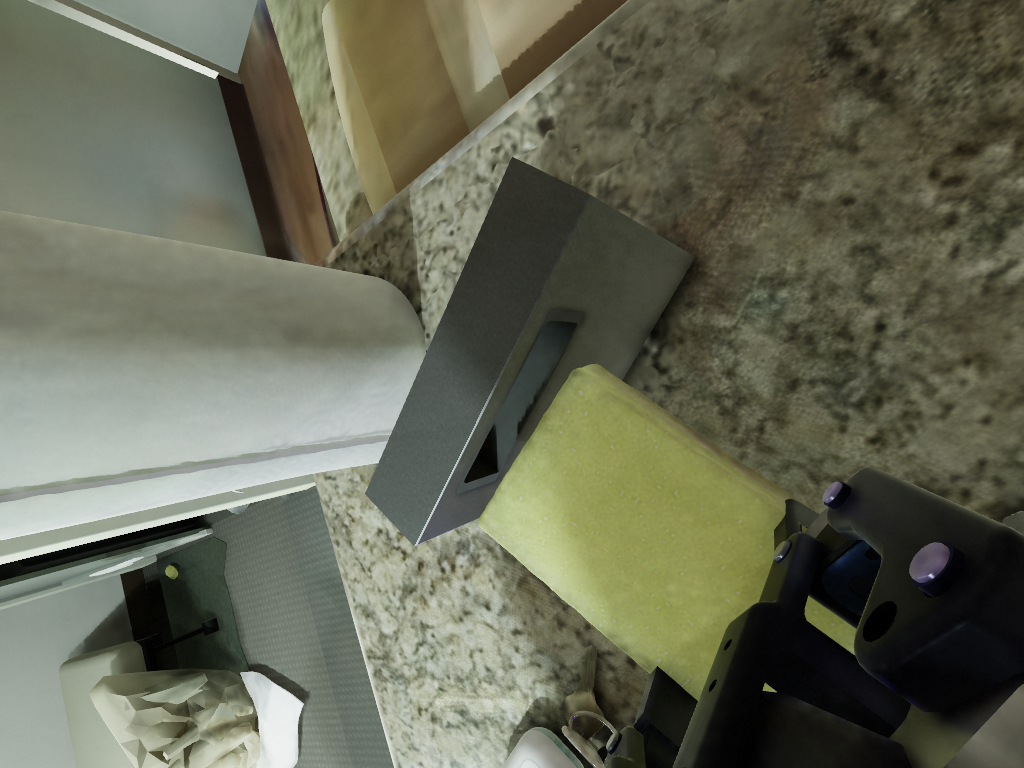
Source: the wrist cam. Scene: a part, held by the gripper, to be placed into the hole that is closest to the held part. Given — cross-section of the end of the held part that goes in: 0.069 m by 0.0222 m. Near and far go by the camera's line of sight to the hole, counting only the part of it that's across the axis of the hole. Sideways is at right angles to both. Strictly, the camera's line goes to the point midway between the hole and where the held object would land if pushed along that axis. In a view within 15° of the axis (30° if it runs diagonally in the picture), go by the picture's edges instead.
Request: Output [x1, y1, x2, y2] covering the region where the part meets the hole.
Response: [300, 198, 870, 768]
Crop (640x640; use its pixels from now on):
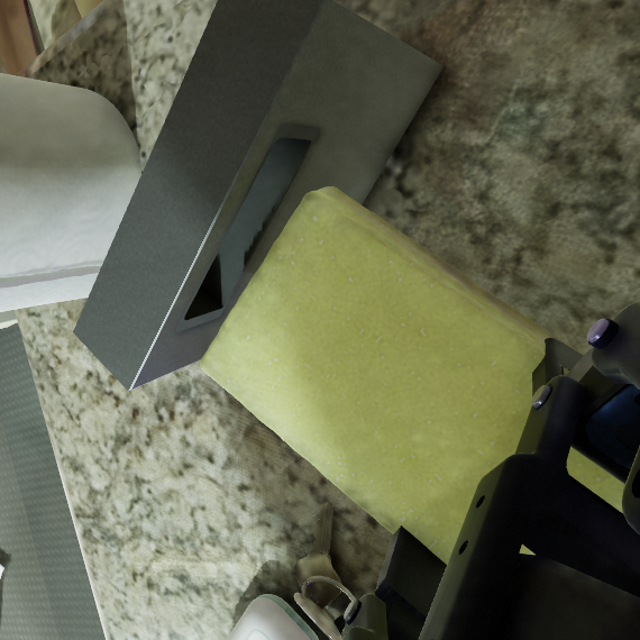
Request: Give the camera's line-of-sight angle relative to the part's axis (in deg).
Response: 78
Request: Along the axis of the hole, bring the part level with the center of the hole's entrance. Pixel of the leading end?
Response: (226, 248)
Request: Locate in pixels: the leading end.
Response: (260, 275)
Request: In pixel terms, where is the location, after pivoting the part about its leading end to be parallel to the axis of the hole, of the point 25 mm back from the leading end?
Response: (322, 325)
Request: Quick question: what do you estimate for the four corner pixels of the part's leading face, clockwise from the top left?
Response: (302, 189), (326, 182), (226, 343), (194, 366)
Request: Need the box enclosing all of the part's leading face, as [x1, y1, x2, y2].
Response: [194, 182, 326, 366]
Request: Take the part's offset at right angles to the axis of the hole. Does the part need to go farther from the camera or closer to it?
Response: Farther from the camera, by 4.5 mm.
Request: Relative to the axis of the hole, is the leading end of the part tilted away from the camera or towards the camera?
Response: Towards
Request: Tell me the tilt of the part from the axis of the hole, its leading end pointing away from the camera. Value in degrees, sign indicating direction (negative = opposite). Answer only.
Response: -9
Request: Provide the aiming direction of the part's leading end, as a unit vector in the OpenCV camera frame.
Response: [-0.77, -0.57, 0.30]
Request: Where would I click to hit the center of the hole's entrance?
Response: (246, 231)
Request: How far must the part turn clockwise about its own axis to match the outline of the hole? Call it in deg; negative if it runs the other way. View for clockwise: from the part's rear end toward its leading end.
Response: 0
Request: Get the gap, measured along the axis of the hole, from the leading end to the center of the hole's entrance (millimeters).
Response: 14.9
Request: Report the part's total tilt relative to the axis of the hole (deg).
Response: 9
